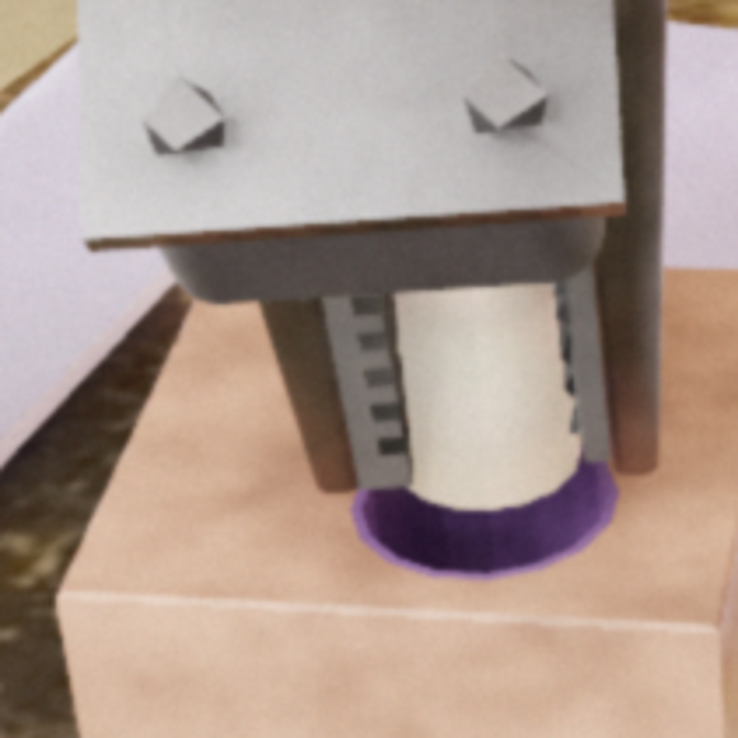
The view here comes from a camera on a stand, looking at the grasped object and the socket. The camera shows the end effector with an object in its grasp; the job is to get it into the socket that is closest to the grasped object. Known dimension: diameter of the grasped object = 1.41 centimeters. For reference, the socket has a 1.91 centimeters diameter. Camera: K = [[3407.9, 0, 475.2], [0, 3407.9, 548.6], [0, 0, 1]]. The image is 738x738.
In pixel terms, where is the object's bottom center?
(488, 458)
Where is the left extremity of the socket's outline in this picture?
(361, 511)
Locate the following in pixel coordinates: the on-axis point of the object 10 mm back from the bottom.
(478, 349)
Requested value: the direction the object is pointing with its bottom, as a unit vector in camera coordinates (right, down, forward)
[0.08, 0.82, 0.57]
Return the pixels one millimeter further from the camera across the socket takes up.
7.3
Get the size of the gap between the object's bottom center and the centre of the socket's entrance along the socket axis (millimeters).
5.2
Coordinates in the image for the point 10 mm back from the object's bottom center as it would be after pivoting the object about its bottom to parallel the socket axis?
(478, 349)
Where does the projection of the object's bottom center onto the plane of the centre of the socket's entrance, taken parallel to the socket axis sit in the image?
(492, 513)
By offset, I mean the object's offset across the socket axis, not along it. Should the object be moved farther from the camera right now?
Yes
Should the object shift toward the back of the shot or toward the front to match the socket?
Toward the back
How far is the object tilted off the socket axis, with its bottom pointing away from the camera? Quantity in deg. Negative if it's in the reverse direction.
-1
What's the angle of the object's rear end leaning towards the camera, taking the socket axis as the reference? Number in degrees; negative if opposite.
-1
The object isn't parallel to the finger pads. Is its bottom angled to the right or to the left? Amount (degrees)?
1° left
